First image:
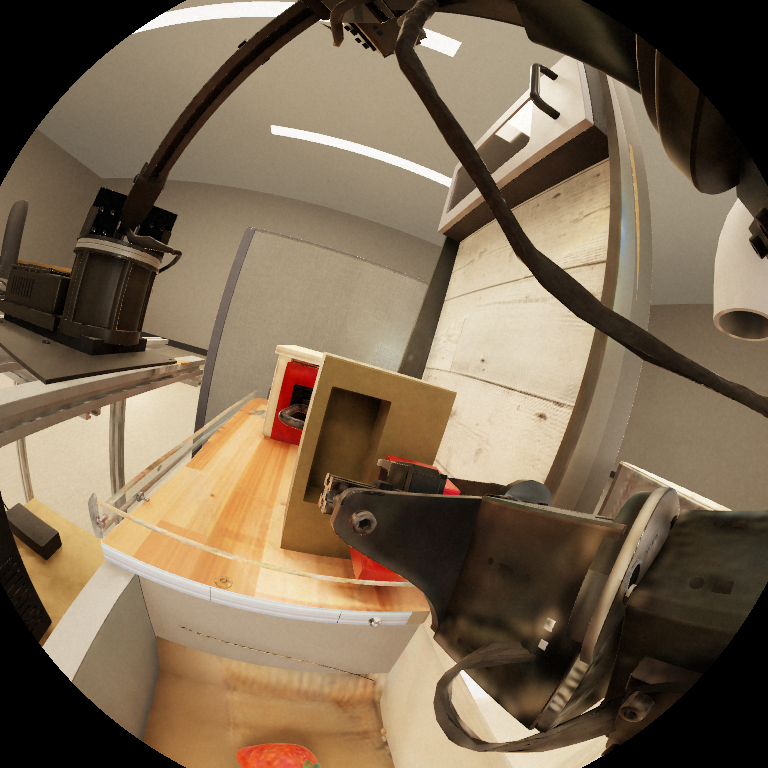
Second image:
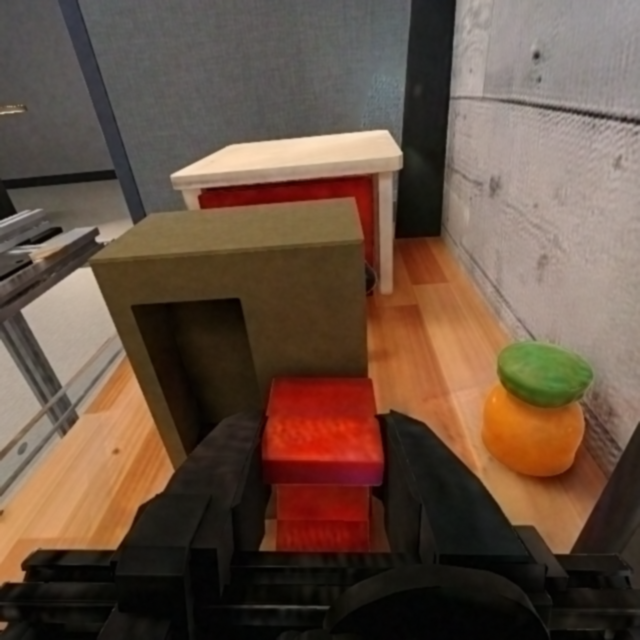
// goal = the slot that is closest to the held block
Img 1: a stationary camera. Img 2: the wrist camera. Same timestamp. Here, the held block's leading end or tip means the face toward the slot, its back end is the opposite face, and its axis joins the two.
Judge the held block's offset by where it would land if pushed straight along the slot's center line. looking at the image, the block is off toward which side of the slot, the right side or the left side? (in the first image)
the right side

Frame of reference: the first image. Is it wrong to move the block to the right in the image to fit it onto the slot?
Yes

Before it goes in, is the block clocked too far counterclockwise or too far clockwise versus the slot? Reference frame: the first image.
clockwise

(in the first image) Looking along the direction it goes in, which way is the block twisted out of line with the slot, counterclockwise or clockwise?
It's twisted 4.4° clockwise out of line.

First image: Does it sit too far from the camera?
Yes.

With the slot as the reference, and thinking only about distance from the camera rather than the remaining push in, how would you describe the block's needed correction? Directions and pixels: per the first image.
Closer to the camera
